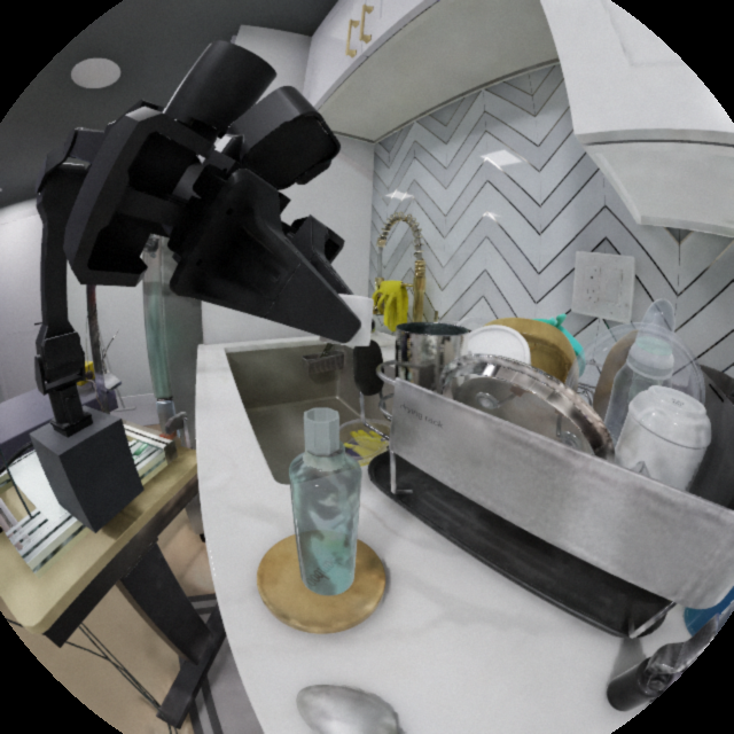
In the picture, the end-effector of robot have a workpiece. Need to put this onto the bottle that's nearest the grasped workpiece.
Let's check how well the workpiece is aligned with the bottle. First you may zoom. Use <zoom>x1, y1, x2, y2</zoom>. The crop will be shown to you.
<zoom>200, 240, 410, 450</zoom>
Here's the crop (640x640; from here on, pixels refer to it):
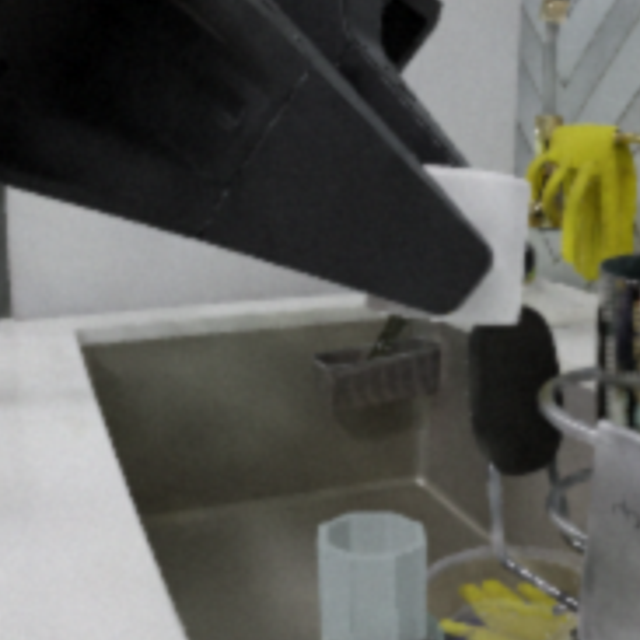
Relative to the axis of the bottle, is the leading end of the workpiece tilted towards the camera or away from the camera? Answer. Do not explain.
Towards
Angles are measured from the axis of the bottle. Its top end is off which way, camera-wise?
Away from the camera.
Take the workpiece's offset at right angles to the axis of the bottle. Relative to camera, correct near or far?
Near
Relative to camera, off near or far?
Far
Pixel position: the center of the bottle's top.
[371, 534]
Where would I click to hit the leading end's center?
[441, 315]
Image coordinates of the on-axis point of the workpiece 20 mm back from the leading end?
[455, 181]
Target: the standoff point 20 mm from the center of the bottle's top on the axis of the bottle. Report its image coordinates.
[370, 412]
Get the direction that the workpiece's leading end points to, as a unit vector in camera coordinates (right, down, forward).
[-0.11, 0.98, 0.14]
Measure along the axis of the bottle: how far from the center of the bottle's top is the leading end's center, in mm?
34.4 mm
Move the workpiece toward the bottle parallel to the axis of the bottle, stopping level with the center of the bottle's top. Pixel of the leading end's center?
[437, 526]
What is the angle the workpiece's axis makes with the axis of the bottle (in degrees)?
9°
